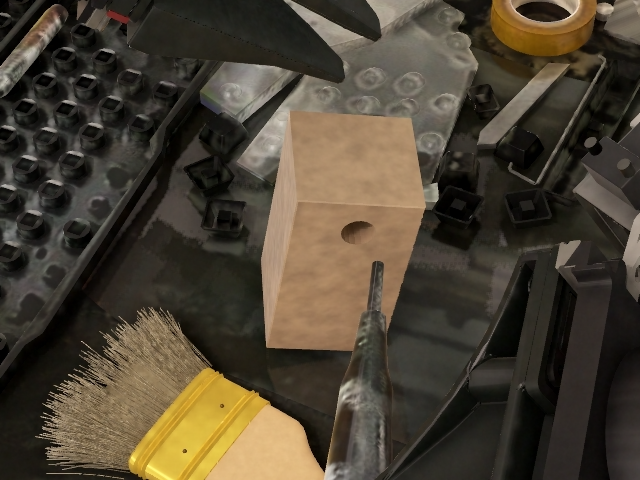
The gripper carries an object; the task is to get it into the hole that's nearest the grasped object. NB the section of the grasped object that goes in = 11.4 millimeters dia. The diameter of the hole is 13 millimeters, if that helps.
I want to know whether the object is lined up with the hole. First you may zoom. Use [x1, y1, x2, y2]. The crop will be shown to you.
[290, 170, 490, 370]
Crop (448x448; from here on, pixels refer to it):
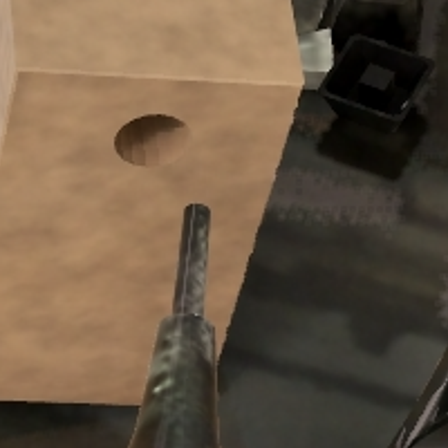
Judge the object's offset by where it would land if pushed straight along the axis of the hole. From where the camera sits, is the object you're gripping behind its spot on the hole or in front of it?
Behind
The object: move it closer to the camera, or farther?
Closer
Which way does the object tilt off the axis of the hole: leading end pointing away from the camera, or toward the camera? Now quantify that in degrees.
Toward, 3 degrees
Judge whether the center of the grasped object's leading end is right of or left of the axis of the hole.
Right
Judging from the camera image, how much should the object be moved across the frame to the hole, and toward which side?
6 mm toward the left
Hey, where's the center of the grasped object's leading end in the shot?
[197, 211]
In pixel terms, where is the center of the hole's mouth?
[153, 140]
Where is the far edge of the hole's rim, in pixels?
[156, 166]
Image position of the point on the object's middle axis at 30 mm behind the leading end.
[183, 367]
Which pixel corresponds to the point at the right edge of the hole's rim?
[192, 135]
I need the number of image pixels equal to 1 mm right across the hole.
6.1
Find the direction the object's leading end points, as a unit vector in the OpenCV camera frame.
[0.10, -0.79, 0.60]
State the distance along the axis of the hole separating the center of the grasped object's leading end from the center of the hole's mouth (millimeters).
15 mm
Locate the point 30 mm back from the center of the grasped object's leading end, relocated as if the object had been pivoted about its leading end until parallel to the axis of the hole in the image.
[216, 359]
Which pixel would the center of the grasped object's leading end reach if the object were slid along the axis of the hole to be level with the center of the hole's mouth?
[188, 144]
